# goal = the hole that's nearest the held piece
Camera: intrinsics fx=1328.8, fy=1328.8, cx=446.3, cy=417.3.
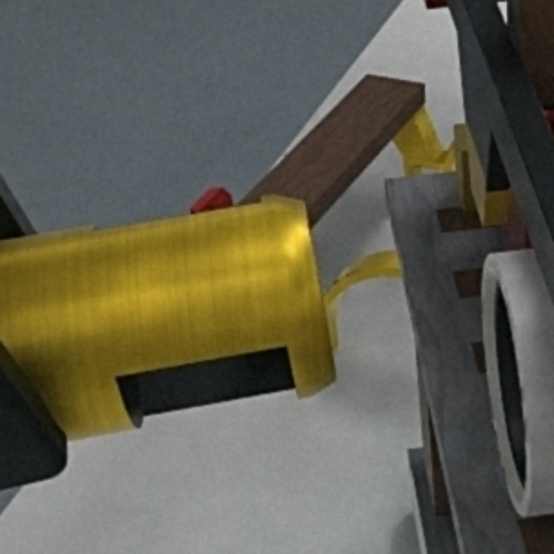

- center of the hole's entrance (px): (505, 384)
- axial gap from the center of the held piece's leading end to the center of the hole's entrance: 26.3 mm
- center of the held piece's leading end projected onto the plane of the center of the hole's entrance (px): (486, 269)
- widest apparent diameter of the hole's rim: 225 px
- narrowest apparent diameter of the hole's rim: 27 px
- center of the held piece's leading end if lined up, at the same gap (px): (337, 408)
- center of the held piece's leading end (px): (320, 291)

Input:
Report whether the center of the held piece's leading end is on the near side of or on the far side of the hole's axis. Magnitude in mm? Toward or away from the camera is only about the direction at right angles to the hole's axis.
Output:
Hard to tell from this view: probably between 0.0 mm and 10.0 mm to the far side. A closer look or another angle would help.
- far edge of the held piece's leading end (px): (320, 295)
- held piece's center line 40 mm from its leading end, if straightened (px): (63, 326)
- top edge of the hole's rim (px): (490, 271)
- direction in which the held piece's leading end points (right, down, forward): [0.98, -0.18, 0.09]

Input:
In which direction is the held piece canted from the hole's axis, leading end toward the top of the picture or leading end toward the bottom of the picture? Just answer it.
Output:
up

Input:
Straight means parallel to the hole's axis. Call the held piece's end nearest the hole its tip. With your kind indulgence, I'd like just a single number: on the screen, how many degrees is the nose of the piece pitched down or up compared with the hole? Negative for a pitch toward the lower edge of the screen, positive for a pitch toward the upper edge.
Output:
+2°
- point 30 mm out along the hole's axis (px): (313, 411)
